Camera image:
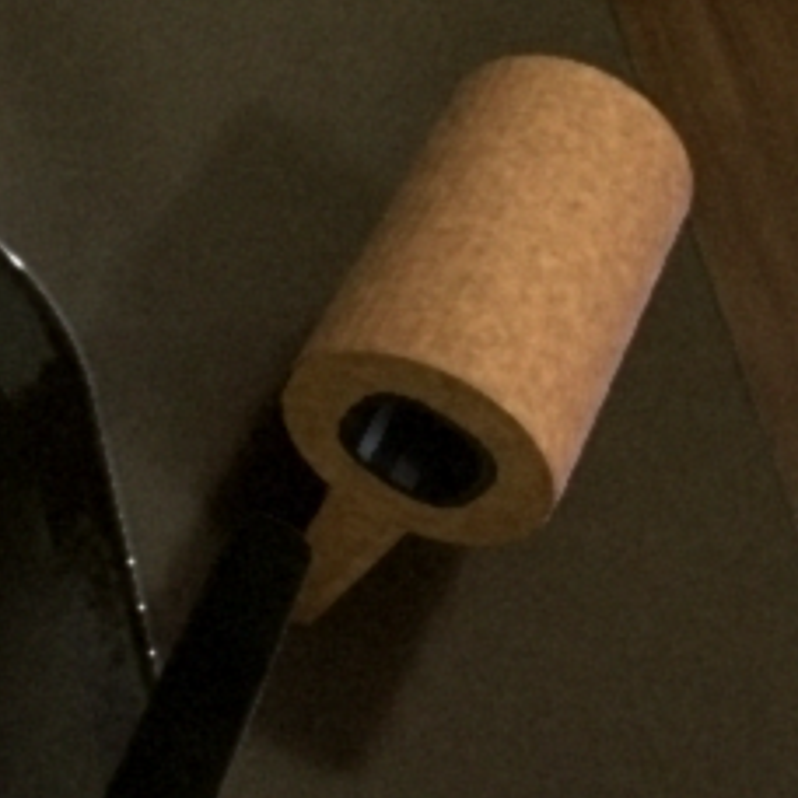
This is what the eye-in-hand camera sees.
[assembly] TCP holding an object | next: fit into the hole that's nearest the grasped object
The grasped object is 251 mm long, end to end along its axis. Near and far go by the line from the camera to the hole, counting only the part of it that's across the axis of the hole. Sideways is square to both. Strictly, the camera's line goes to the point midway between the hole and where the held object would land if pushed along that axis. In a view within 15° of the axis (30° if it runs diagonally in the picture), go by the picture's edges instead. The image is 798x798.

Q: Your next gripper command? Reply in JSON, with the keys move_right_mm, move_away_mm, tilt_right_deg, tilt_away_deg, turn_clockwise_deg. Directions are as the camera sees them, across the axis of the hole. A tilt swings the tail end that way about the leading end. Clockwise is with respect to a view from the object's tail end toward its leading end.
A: {"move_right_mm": 7.9, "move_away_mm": 4.0, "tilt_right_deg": -4, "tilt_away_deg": 21, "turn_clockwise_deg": 0}

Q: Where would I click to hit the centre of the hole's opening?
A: x=416, y=452

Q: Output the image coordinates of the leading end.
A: x=270, y=544

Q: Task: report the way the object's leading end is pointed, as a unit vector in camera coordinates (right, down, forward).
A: [0.10, -0.48, 0.87]

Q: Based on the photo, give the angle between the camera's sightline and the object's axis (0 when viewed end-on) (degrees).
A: 40°

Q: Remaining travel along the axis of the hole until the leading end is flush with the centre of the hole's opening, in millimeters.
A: 18.2 mm

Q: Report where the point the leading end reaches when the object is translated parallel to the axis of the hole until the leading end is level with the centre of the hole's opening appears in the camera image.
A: x=353, y=393

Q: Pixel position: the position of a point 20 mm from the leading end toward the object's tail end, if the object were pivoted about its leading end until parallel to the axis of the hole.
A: x=164, y=736
